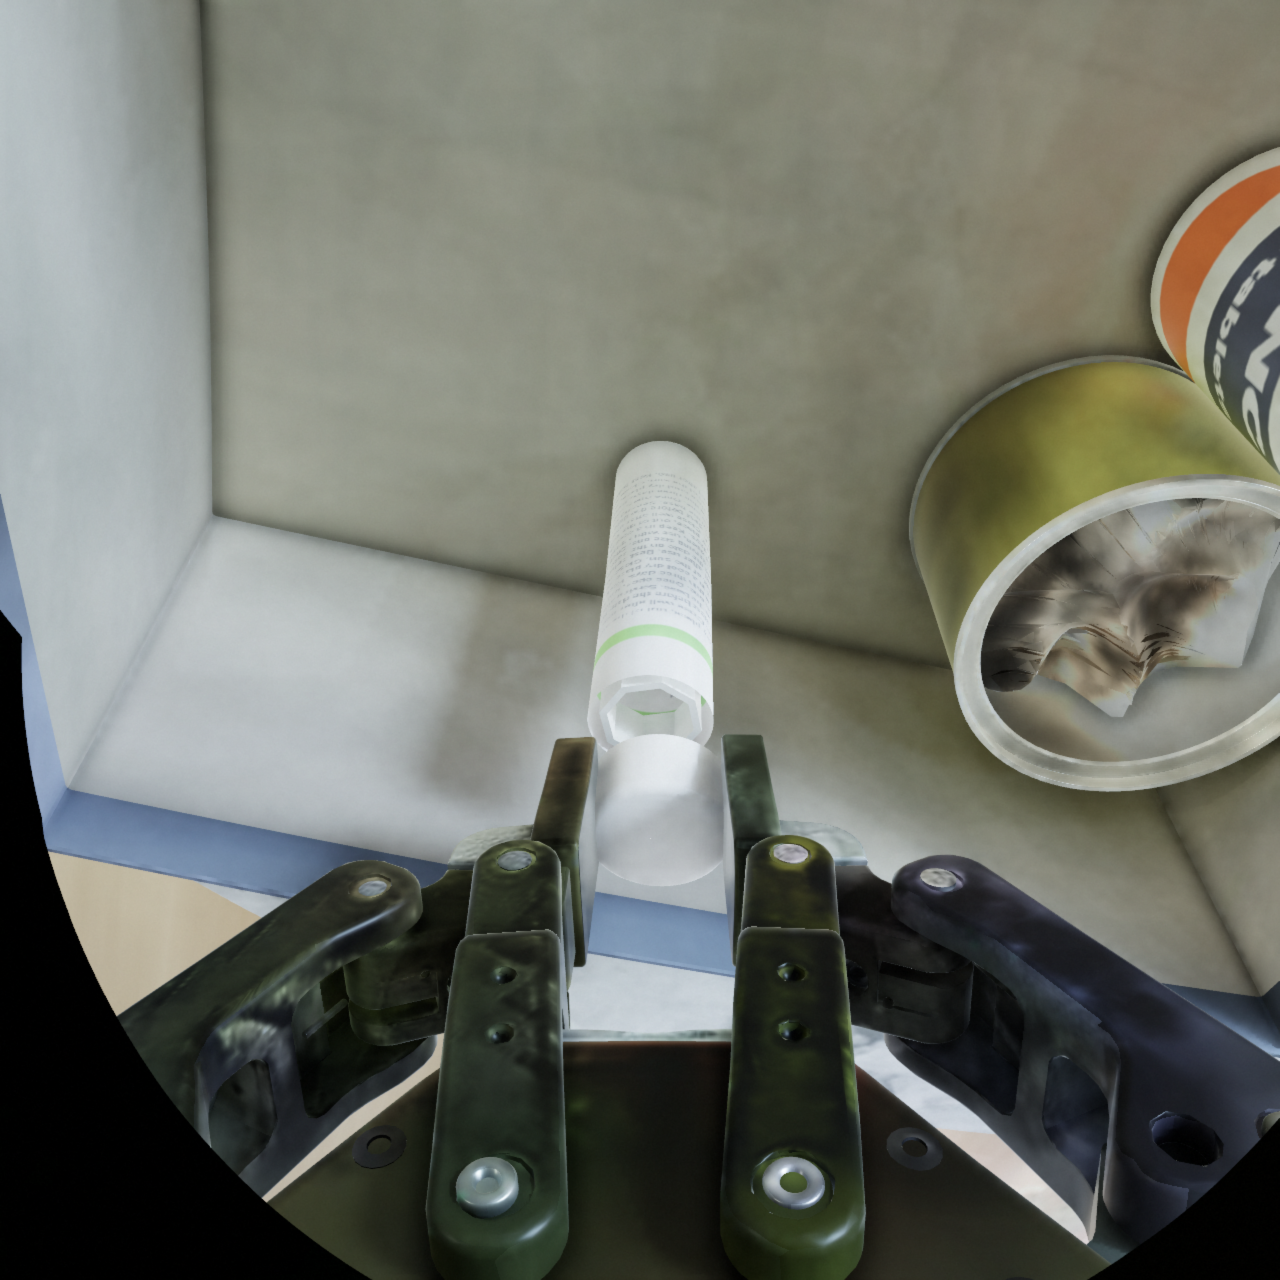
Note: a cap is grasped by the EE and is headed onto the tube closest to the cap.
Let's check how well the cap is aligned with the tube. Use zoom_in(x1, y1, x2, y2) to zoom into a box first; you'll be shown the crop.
zoom_in(520, 610, 820, 910)
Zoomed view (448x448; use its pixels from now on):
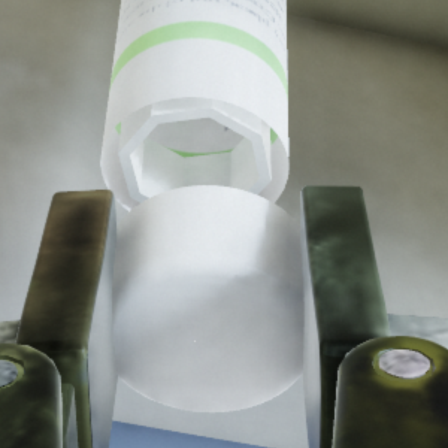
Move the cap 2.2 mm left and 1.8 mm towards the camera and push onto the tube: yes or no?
No. Swing the cap's back end 4.9 degrees away from the camera, pivoting on its leading end. Then make that move, and guide it straight on.
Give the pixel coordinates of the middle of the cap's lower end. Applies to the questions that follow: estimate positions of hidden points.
[210, 263]
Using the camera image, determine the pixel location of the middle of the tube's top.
[194, 167]
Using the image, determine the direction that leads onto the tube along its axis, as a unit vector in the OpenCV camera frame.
[0.03, -0.60, 0.80]
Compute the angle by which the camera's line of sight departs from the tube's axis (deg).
41.1 degrees
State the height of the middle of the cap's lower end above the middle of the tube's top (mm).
15.3 mm
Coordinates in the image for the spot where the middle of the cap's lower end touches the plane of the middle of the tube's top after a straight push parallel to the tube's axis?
[212, 178]
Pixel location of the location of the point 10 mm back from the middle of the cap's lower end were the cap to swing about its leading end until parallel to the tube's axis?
[208, 325]
